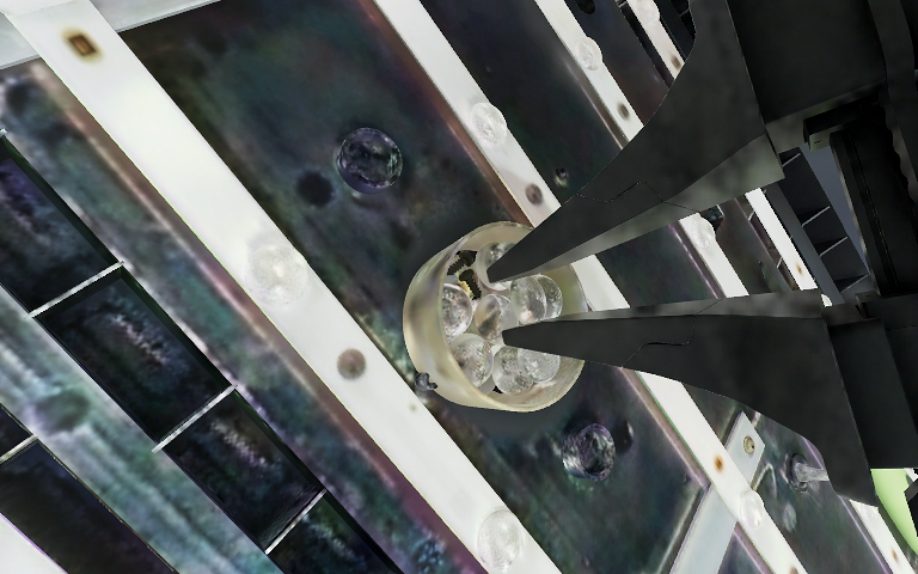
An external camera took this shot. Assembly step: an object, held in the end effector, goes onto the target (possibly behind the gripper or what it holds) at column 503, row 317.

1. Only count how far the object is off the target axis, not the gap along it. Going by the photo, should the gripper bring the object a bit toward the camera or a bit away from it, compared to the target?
A bit toward the camera, 2.7 mm.
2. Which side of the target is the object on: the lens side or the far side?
the far side
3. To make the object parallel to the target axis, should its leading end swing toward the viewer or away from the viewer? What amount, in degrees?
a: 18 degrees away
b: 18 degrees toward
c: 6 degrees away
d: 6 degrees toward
a
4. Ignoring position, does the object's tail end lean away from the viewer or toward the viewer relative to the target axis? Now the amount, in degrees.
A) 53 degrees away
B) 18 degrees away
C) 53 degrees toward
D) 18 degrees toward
B
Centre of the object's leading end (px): (525, 301)
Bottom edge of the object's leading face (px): (532, 327)
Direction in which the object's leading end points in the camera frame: [-0.75, 0.23, 0.62]
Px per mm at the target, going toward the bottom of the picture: 3.3
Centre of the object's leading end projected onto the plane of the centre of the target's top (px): (507, 305)
